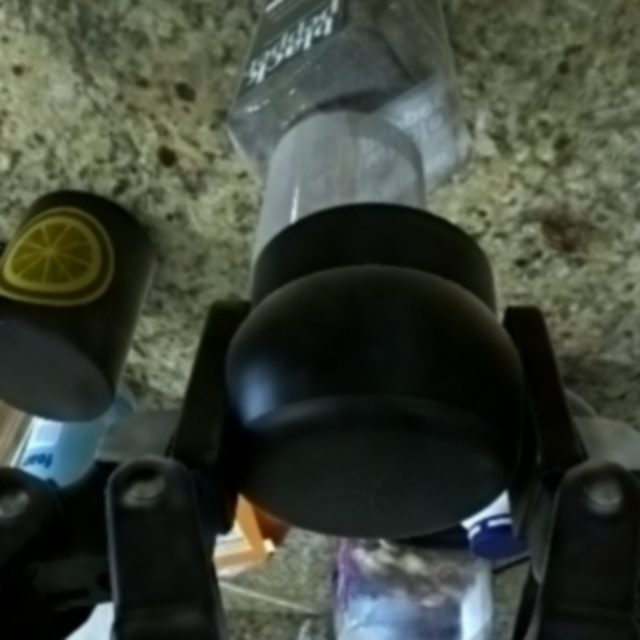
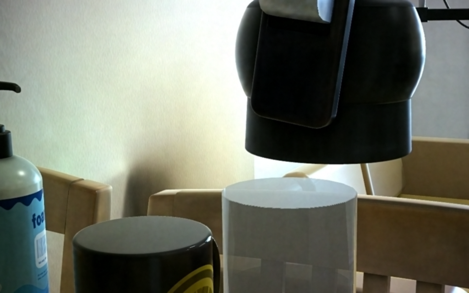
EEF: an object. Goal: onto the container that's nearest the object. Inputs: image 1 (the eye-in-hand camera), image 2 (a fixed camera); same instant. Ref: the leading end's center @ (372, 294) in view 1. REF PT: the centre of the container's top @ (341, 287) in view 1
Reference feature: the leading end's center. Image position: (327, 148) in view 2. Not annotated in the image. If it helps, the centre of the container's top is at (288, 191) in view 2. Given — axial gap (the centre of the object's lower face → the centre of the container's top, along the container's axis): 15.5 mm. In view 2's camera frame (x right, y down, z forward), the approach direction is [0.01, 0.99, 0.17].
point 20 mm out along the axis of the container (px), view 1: (338, 357)
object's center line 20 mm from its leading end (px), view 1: (371, 376)
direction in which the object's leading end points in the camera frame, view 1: [0.04, -0.57, 0.82]
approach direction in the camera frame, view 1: [0.03, -0.58, 0.81]
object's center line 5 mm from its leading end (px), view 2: (327, 131)
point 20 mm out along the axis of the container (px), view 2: (288, 127)
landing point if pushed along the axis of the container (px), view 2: (326, 200)
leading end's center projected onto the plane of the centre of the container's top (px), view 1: (372, 240)
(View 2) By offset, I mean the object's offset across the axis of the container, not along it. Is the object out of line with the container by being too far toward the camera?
Yes
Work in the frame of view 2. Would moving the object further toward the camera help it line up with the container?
No
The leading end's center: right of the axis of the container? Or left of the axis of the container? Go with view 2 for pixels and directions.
right
